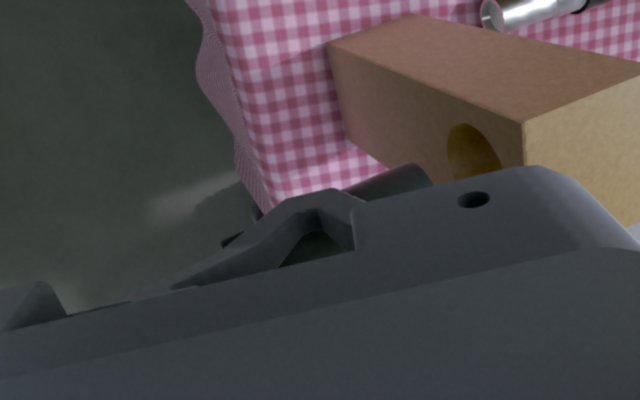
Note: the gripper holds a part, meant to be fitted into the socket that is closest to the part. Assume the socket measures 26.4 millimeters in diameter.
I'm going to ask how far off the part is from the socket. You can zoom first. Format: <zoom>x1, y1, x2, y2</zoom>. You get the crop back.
<zoom>160, 20, 530, 390</zoom>
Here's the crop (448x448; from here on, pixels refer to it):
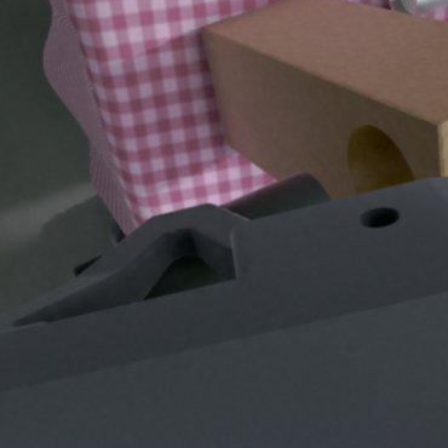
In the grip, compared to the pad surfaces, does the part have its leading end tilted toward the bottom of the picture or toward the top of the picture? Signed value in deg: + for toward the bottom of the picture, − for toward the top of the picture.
0
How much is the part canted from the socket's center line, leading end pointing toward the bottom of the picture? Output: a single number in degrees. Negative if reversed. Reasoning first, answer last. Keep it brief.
Leading end at (317, 216)
30 mm back along its center line: (194, 271)
If it were straight, that would be at (193, 268)
The difference has a component of 2.7 px toward the bottom of the picture
At about 4.8 px/mm, that's 2.7 / 4.8 = 0.6 mm
Its back end leans asin(0.6 / 30) = 1° that way, so its leading end points toward the top of the picture
So: -1
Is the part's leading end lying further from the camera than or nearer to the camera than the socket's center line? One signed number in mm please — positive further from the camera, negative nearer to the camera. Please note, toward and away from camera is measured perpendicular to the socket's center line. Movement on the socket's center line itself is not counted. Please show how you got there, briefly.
Leading end at (317, 216), socket at (381, 181)
Gap along the axis ≈ 15.8 mm
Pushed straight in, it lands at (378, 191)
Its miss has a component of 6.6 px further from the camera
Scale that way ≈ 2.17 px/mm
Offset = 6.6 / 2.17 = 3.0 mm
So: 3.0
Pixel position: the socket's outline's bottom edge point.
(405, 237)
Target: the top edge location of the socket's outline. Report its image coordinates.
(357, 126)
